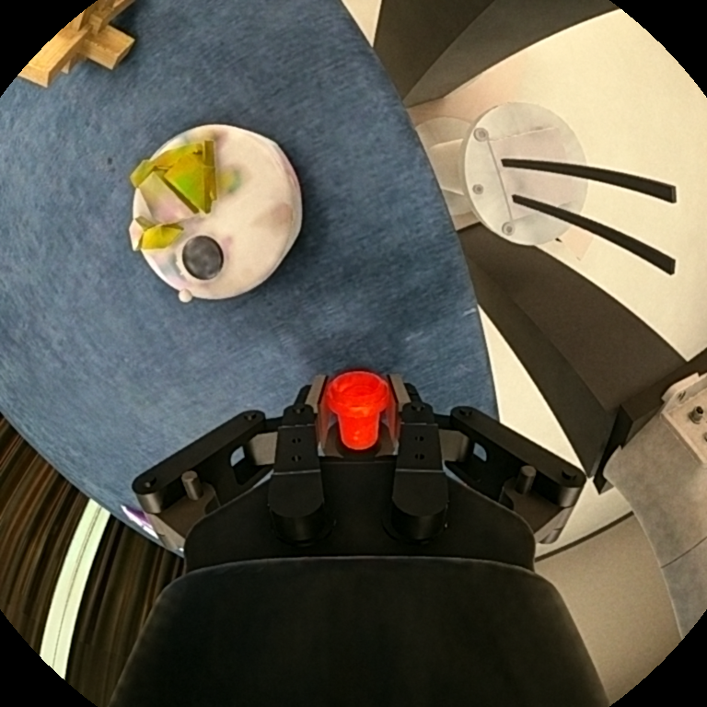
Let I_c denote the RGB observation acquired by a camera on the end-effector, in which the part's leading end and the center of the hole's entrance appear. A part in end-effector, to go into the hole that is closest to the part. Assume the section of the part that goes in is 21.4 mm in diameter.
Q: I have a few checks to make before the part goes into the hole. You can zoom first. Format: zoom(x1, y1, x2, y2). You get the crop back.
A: zoom(310, 370, 460, 520)
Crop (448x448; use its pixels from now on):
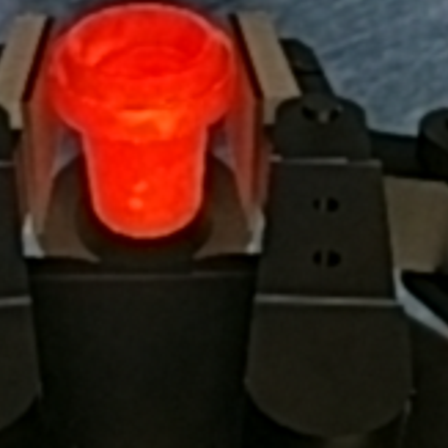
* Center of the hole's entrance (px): [144, 215]
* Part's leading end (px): [147, 206]
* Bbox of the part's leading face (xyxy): [95, 175, 198, 240]
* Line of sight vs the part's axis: 50°
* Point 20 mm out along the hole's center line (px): [141, 143]
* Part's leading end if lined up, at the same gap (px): [144, 208]
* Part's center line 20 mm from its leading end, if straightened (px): [144, 132]
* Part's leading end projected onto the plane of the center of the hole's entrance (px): [147, 213]

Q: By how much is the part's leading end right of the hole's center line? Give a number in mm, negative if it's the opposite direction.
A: 1

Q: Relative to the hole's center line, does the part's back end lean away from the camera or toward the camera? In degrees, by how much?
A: 11° away
